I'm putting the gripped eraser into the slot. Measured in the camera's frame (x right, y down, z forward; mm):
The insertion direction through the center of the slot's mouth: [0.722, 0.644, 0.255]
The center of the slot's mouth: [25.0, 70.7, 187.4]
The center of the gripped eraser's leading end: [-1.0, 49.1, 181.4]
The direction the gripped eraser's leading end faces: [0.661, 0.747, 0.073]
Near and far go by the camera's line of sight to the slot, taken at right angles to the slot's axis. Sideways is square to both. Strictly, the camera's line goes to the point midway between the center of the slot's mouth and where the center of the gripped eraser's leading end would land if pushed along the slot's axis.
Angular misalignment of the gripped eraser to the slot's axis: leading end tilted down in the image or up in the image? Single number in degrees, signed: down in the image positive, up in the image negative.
9
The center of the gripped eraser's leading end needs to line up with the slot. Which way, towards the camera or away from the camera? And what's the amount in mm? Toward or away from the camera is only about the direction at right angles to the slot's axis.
Towards, 3.0 mm
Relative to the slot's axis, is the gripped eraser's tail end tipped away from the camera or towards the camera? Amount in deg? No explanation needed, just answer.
Away, 9 degrees
